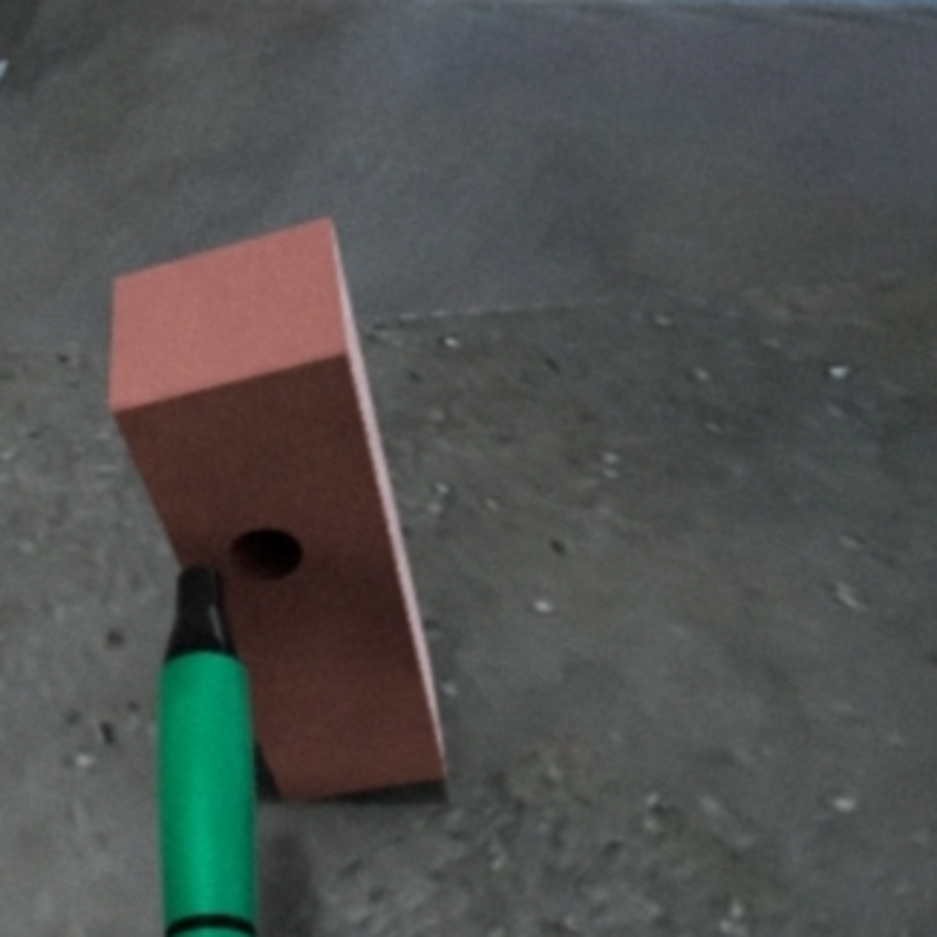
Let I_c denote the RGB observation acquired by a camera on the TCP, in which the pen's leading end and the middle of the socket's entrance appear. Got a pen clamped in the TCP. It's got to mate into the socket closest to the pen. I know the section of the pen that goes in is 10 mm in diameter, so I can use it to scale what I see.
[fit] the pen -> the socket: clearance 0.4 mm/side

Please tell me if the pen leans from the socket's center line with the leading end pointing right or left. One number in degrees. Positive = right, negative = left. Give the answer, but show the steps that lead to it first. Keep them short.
Leading end at (199, 577)
50 mm back along its center line: (209, 908)
If it were straight, that would be at (204, 905)
The difference has a component of 4.1 px right
At about 8.82 px/mm, that's 4.1 / 8.82 = 0.5 mm
Its tail end leans asin(0.5 / 50) = 1° that way, so its leading end points left
So: -1
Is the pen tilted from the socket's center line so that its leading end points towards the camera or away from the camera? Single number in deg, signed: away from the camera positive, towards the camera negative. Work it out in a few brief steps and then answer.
If it were straight, the pen would be seen about 47° from end-on
It's seen about 48° from end-on
Its tail end leans 48 - 47 = 1° away from the camera, so its leading end points towards the camera
So: -1
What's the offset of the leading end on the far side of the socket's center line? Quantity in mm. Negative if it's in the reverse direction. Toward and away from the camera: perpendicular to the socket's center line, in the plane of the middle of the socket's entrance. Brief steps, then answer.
Leading end at (199, 577), socket at (264, 556)
Gap along the axis ≈ 5.4 mm
Pushed straight in, it lands at (198, 548)
Its miss has a component of 10.6 px towards the camera
Scale that way ≈ 4.99 px/mm
Offset = 10.6 / 4.99 = 2.1 mm
So: -2.1
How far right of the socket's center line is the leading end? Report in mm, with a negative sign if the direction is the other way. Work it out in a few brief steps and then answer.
Leading end at (199, 577), socket at (264, 556)
Gap along the axis ≈ 5.4 mm
Pushed straight in, it lands at (198, 548)
Its miss has a component of 64.9 px left
Scale that way ≈ 7.17 px/mm
Offset = 64.9 / 7.17 = 9.1 mm
So: -9.1
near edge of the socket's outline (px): (263, 528)
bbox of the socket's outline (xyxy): [226, 529, 302, 581]
